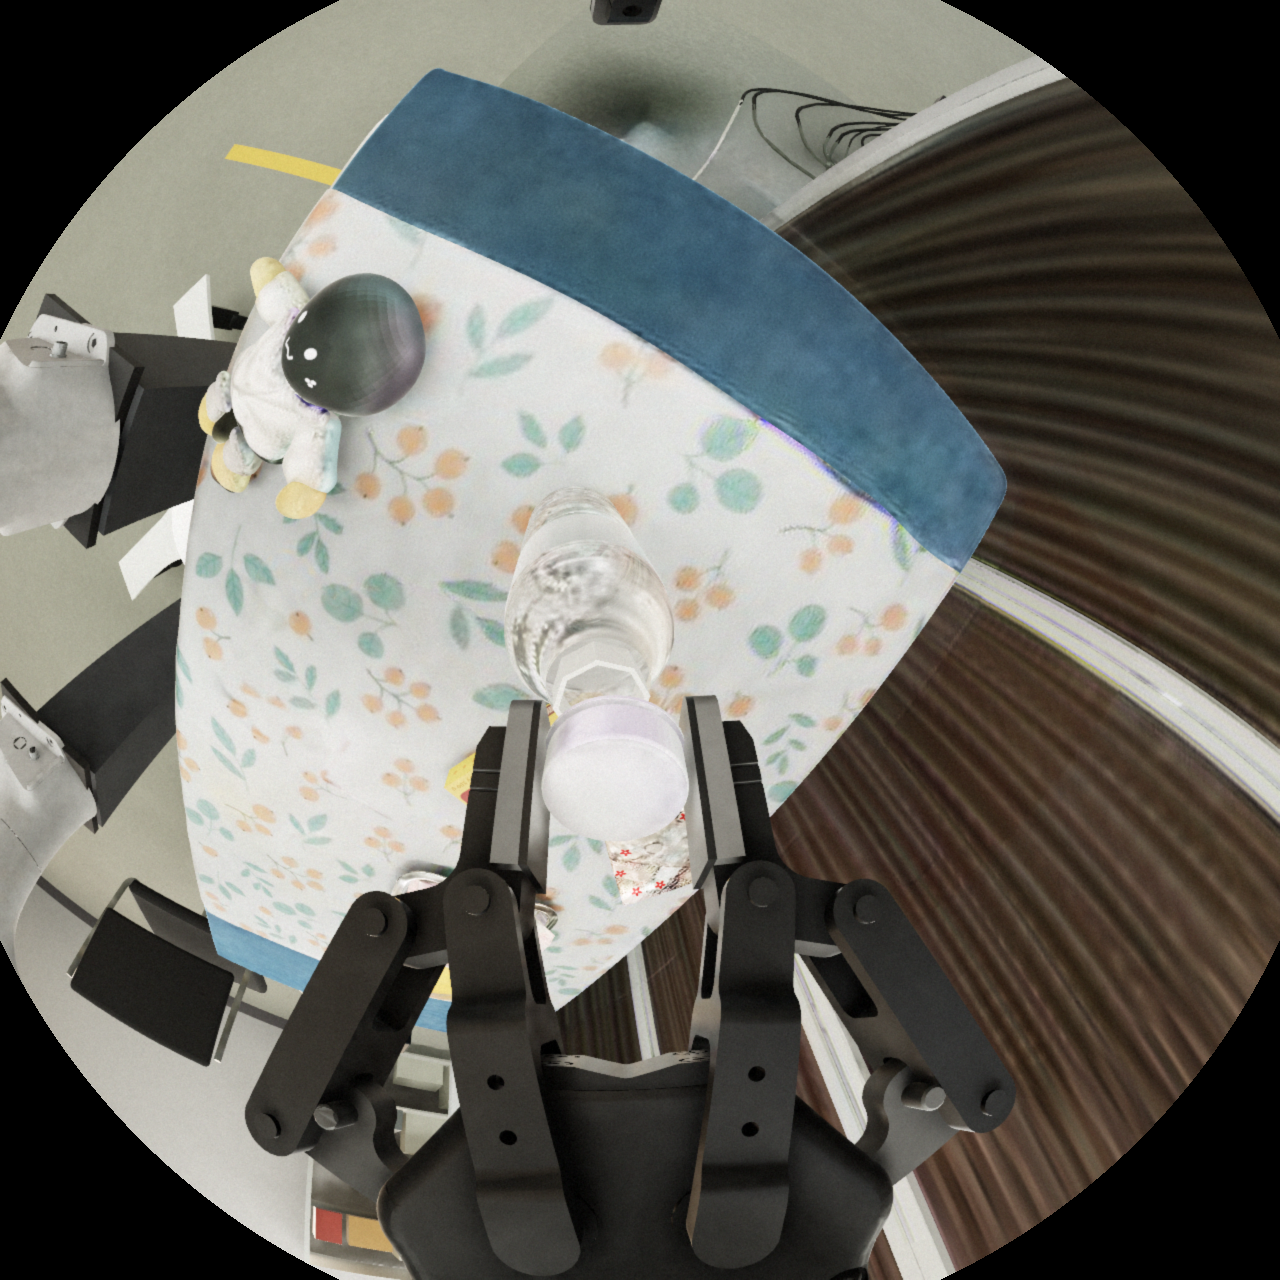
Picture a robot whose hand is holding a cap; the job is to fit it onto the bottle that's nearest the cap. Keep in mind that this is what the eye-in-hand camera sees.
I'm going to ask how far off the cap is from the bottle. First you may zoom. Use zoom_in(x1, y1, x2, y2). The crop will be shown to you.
zoom_in(530, 580, 760, 810)
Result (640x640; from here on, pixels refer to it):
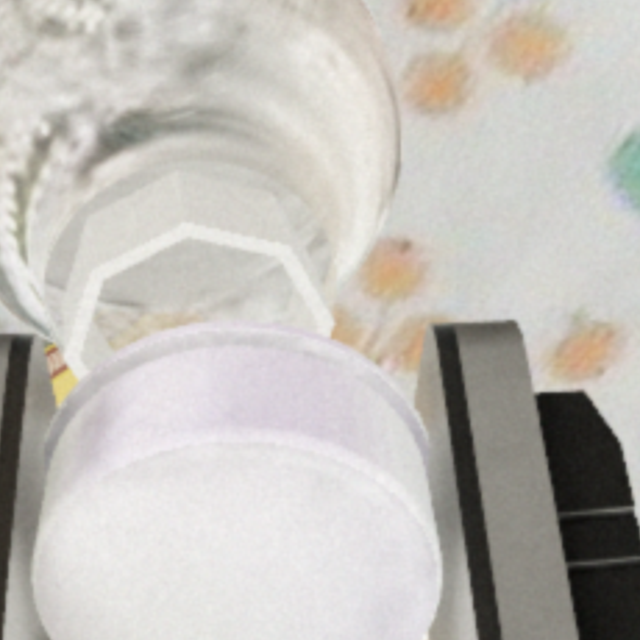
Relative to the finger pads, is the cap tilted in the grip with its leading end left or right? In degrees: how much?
0°
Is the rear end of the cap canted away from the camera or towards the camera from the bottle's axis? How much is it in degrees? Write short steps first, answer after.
Leading end at (236, 483)
10 mm back along its center line: (238, 567)
If it were straight, that would be at (252, 567)
The difference has a component of 1.4 px towards the camera
At about 9.7 px/mm, that's 1.4 / 9.7 = 0.1 mm
Its rear end leans asin(0.1 / 10) = 1° that way, so its leading end points away from the camera
Answer: 1° towards
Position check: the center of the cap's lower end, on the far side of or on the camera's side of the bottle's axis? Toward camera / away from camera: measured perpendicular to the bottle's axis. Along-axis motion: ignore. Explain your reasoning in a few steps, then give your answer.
Leading end at (236, 483), bottle at (199, 342)
Gap along the axis ≈ 23.1 mm
Pushed straight on, it lands at (208, 328)
Its miss has a component of 12.3 px towards the camera
Scale that way ≈ 8.84 px/mm
Offset = 12.3 / 8.84 = 1.4 mm
Answer: camera's side
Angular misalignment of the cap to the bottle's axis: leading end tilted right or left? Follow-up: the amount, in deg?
6° right
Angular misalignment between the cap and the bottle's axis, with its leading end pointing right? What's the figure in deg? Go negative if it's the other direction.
6
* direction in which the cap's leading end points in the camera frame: [-0.05, -0.44, 0.90]
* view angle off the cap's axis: 39°
